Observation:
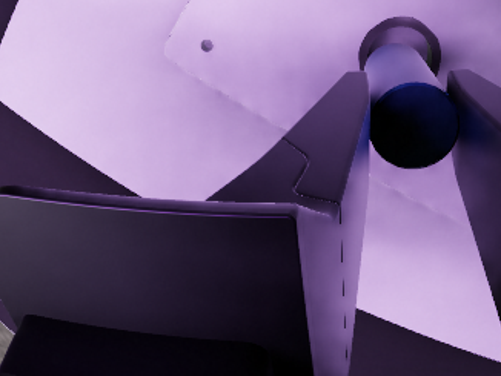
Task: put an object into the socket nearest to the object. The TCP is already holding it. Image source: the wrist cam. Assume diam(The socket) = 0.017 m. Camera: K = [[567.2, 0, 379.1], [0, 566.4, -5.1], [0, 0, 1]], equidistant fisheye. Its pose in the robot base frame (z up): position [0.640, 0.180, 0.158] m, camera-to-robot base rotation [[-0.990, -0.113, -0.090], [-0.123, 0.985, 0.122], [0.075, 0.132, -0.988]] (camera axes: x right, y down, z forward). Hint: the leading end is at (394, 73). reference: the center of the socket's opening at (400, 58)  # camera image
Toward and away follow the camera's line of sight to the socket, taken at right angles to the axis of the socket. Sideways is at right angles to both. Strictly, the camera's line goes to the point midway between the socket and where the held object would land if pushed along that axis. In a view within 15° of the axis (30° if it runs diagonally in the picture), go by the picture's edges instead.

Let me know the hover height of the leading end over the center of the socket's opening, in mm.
2.4 mm

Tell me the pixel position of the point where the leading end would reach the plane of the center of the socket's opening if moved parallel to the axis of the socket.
(393, 70)

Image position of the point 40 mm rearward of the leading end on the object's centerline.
(410, 113)

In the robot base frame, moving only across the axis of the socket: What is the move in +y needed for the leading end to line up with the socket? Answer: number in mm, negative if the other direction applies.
-3.4

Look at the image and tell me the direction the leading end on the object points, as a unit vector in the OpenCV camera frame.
[-0.05, -0.05, 1.00]

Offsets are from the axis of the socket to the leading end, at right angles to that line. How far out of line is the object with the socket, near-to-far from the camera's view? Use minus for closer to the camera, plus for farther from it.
+2.4 mm

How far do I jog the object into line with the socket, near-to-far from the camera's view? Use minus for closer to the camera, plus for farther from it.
-2.4 mm

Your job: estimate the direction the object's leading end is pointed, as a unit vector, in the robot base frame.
[-0.04, 0.07, -1.00]

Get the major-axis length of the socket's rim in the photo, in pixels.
65 px

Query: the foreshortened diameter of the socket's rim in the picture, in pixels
63 px

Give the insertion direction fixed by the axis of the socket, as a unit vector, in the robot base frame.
[0.00, 0.00, -1.00]

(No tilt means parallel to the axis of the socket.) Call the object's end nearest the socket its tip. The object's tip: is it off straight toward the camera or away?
Away, by 5°.

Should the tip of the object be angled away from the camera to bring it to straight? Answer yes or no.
no
